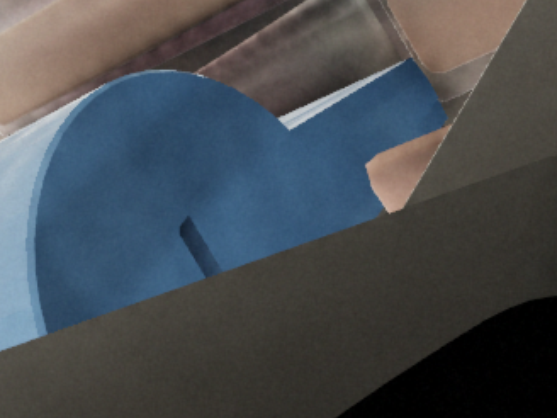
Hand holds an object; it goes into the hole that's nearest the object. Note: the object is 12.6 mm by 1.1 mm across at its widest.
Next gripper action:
Tilt the object's rear end 9° nearer to the camera, pivoting on its leading end. Twist it 12° clockwise, as seen from its rear end. Move the object 2.0 mm further from the camera. Then slide it straight in.
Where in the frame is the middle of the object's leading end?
[395, 225]
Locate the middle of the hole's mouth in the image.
[220, 284]
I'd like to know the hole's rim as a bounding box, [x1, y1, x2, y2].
[180, 217, 265, 346]
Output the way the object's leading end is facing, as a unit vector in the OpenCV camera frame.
[-0.77, 0.35, 0.54]
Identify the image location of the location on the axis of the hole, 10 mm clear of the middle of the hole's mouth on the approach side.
[297, 256]
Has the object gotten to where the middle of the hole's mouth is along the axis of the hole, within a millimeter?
no
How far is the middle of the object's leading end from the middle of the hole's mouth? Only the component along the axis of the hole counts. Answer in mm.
22.8 mm
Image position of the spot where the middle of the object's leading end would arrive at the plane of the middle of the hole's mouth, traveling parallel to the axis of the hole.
[206, 292]
